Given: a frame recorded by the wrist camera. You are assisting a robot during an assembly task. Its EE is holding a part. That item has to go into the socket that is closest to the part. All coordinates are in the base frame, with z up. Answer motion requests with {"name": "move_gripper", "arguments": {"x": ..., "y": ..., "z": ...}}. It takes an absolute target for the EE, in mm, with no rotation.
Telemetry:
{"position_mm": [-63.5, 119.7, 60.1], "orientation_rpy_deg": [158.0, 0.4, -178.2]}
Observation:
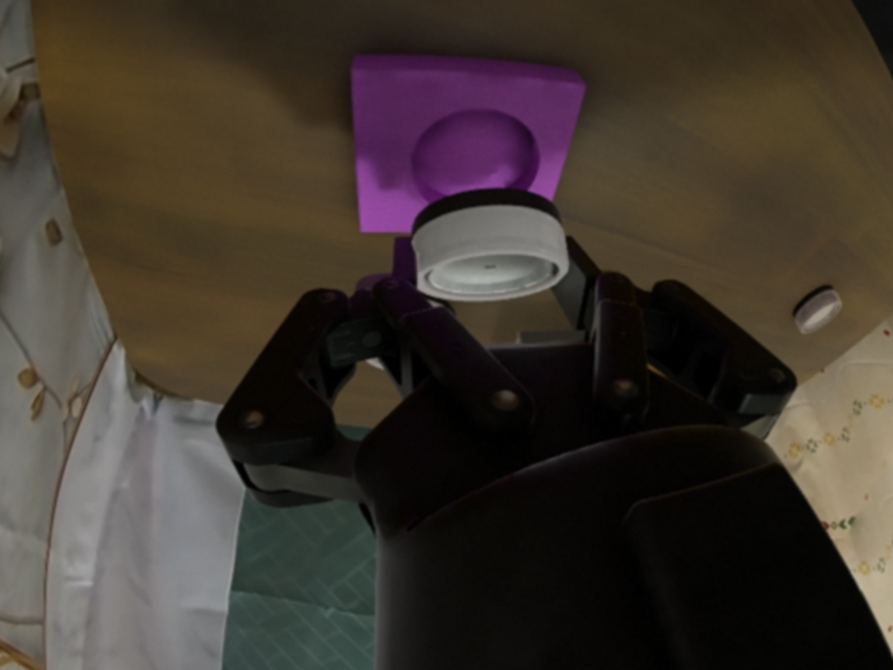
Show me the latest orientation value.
[158.0, 0.4, -178.2]
